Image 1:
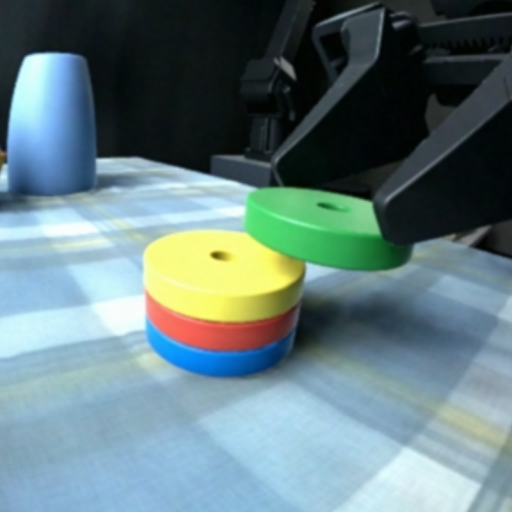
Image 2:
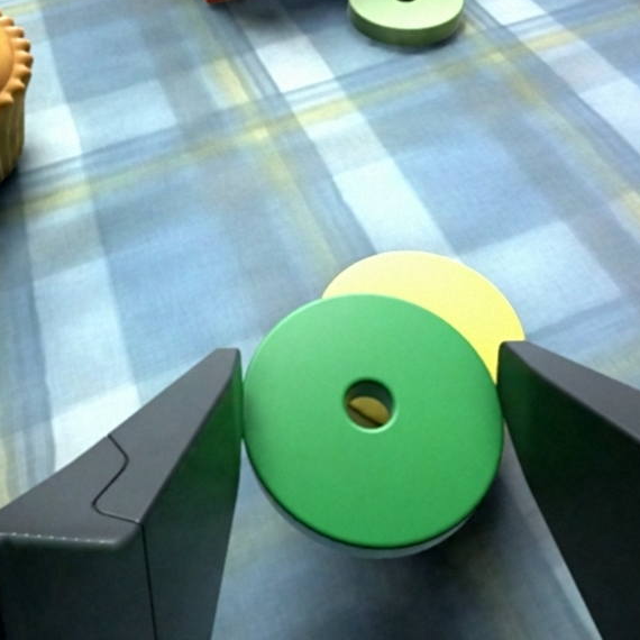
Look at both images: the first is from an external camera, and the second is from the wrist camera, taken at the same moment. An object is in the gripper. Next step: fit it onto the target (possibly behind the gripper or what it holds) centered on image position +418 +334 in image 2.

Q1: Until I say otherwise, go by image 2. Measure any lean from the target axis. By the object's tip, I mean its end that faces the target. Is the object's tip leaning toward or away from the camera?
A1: It's leaning away from the camera.
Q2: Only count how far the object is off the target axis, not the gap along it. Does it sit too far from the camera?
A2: No.
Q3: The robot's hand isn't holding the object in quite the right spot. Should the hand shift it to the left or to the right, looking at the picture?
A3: It should shift it to the right.
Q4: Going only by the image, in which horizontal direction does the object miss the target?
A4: Leftward
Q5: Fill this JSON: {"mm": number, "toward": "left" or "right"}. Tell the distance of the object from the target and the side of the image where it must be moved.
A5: {"mm": 5.6, "toward": "right"}
